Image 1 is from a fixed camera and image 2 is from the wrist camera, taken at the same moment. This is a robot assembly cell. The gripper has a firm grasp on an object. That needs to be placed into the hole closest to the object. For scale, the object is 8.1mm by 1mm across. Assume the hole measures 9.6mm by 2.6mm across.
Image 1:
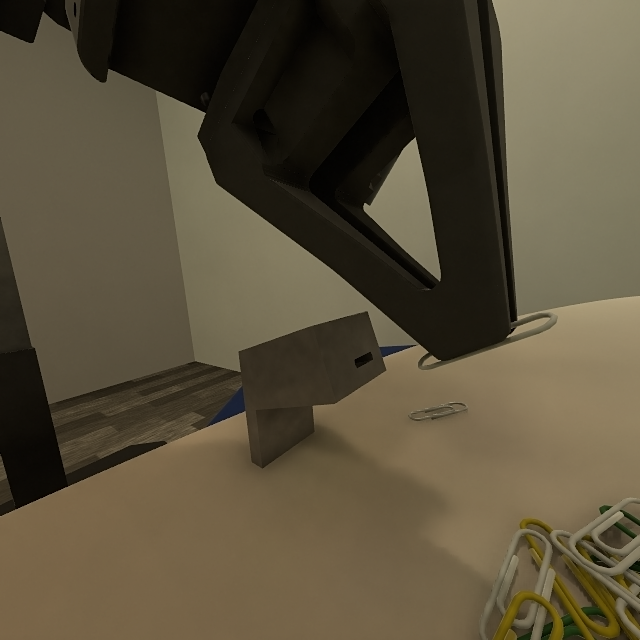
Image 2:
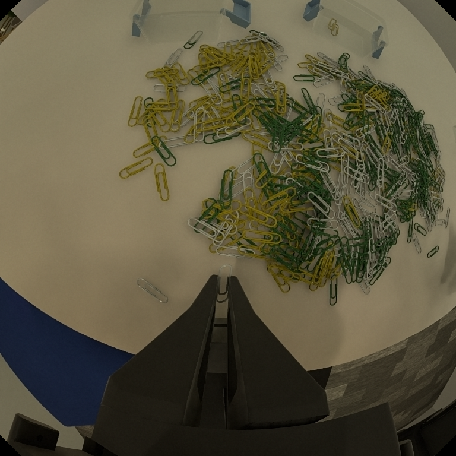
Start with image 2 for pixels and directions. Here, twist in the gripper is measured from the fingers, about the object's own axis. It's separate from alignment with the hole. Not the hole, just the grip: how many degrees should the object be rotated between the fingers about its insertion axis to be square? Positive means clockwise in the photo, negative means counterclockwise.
21°
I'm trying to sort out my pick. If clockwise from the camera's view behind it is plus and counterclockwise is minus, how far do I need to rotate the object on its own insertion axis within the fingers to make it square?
21°
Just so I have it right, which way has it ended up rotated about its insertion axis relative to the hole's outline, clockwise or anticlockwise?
Anticlockwise
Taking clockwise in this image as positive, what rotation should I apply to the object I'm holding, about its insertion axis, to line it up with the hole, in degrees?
+18°
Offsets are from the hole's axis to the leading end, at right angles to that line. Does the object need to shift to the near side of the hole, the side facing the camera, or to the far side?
near
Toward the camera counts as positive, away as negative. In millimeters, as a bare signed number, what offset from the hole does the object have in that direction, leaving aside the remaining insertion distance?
-4
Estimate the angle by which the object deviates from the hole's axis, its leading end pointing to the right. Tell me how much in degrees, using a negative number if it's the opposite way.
0
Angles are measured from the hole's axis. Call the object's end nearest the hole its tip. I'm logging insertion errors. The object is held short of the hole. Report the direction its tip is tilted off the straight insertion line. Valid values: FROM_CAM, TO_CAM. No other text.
FROM_CAM
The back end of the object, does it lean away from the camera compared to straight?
No
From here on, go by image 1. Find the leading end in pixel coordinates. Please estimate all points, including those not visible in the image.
[417, 364]
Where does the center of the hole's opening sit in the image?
[364, 359]
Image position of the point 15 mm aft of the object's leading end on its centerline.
[478, 342]
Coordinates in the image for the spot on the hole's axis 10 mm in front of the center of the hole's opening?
[394, 353]
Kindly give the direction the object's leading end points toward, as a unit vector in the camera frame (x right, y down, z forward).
[-0.65, 0.41, 0.64]
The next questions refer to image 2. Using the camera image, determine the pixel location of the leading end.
[222, 302]
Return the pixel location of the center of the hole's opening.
[219, 325]
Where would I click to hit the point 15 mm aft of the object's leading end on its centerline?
[223, 284]
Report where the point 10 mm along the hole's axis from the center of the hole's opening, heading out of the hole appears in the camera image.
[220, 313]
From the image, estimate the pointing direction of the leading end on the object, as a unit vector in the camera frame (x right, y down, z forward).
[-0.07, 0.85, 0.52]
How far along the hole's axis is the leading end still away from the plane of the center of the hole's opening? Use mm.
16 mm
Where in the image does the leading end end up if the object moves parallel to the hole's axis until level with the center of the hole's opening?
[220, 321]
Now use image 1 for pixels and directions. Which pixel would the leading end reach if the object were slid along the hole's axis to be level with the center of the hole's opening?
[366, 372]
